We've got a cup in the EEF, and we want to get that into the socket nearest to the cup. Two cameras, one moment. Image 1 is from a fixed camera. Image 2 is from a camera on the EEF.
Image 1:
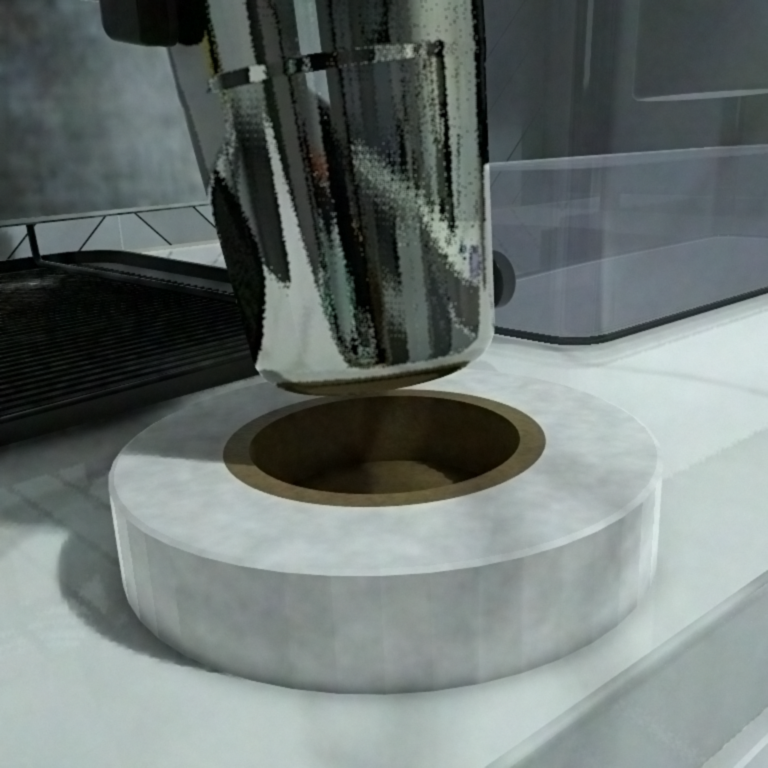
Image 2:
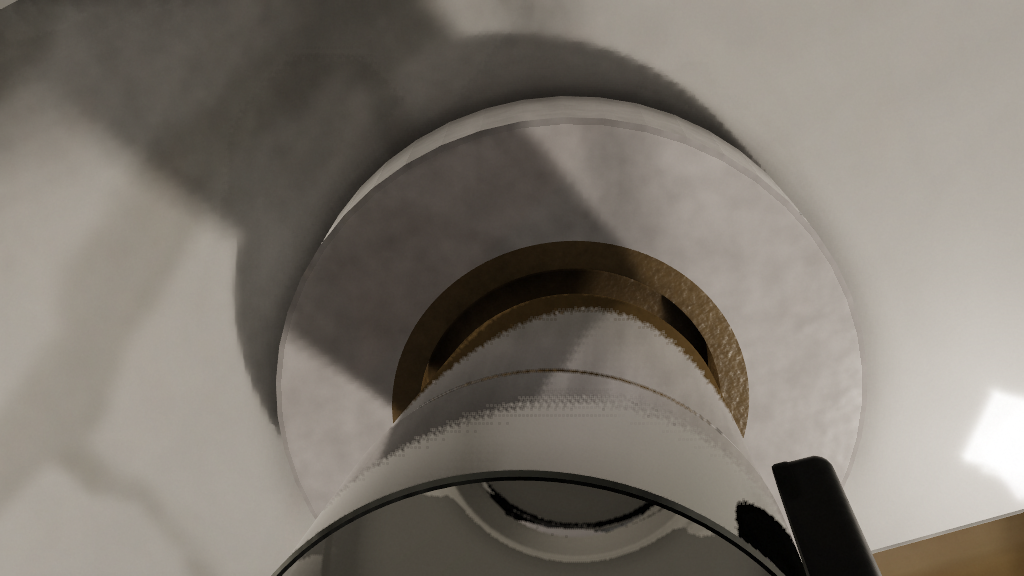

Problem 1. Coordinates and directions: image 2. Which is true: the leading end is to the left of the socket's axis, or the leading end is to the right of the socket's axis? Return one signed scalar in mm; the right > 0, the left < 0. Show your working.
Leading end at [576, 423], socket at [569, 410]
Gap along the axis ≈ 14.6 mm
Pushed straight in, it lands at [574, 389]
Its miss has a component of 5.8 px to the right
Scale that way ≈ 4.97 px/mm
Offset = 5.8 / 4.97 = 1.2 mm
So: +1.2
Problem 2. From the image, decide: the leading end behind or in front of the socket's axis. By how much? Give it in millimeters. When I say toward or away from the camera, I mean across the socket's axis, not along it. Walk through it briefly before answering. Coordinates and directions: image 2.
Image 2: leading end at [576, 423], socket at [569, 410]
Image 1: leading end at [378, 369], socket at [384, 437]
Let g be the gap along the axis, d the offset away from image 2's camera, and s the offset to the right in image 2
s ≈ 1.2 mm
In image 2 it looks 2.4 mm out along the axis: 0.44 g + 0.9 d - 0.01 s = 2.4
In image 1 it looks 15.3 mm out along the axis: 0.94 g - 0.32 d + 0.14 s = 15.3
Solving: g = 14.6 mm, d = -4.4 mm
So: In front, 4.4 mm
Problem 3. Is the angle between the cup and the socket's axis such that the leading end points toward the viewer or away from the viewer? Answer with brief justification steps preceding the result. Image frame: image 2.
If it were straight, the cup would be seen about 27° from end-on
It's seen about 23° from end-on
Its back end leans 27 - 23 = 4° toward the viewer, so its leading end points away from the viewer
So: Away
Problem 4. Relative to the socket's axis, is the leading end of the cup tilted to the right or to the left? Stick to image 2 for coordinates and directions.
Right
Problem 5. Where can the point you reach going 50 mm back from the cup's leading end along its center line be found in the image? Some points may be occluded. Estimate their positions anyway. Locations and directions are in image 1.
[345, 140]
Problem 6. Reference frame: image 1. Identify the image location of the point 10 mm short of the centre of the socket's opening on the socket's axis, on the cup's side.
[382, 394]
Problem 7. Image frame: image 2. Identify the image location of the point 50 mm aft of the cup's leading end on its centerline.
[561, 556]
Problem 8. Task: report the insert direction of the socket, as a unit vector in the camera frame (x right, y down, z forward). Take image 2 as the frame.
[0.02, -0.34, 0.94]
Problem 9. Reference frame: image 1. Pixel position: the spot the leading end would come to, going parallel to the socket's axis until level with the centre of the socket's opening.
[381, 430]
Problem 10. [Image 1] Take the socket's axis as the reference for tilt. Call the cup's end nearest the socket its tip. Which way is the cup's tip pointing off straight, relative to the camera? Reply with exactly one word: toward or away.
toward
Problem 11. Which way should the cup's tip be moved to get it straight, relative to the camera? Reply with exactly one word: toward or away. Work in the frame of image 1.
away
